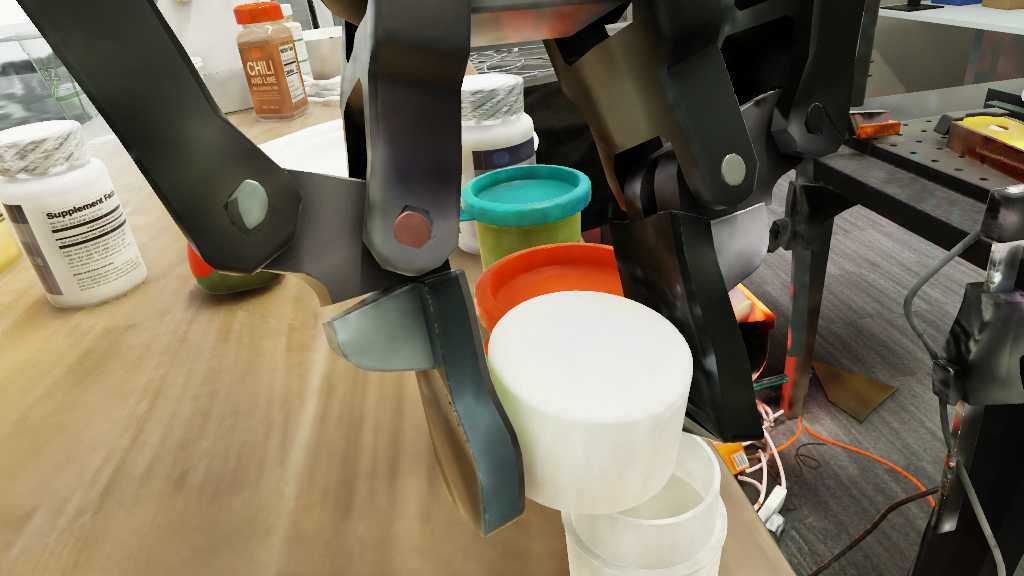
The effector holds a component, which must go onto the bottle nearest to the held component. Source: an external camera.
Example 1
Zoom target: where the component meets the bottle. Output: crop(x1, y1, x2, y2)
crop(320, 46, 850, 576)
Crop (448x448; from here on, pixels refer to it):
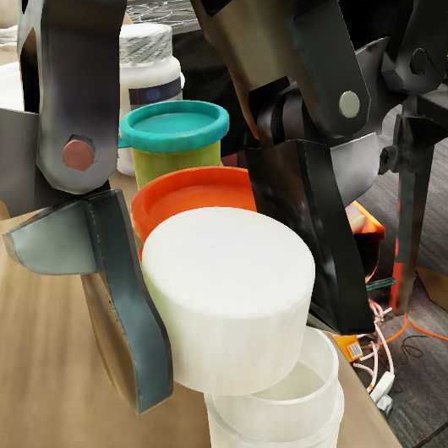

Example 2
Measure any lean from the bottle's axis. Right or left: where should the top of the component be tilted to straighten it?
left

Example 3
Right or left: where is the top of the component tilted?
right

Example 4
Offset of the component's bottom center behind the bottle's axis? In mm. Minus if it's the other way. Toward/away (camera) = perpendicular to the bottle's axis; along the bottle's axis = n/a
-11.5

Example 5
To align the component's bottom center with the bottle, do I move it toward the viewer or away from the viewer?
away

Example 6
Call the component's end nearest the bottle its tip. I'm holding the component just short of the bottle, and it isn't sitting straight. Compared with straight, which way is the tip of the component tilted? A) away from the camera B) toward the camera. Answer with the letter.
A

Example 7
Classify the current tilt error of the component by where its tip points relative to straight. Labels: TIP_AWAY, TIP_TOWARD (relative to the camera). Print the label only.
TIP_AWAY

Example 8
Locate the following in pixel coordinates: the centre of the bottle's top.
(273, 353)

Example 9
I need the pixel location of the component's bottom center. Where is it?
(219, 328)

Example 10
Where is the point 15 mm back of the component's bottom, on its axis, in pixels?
(225, 272)

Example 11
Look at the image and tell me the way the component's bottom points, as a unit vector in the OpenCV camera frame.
[-0.02, 0.83, 0.55]

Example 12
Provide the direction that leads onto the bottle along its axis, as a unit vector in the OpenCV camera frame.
[0.09, 0.88, 0.47]
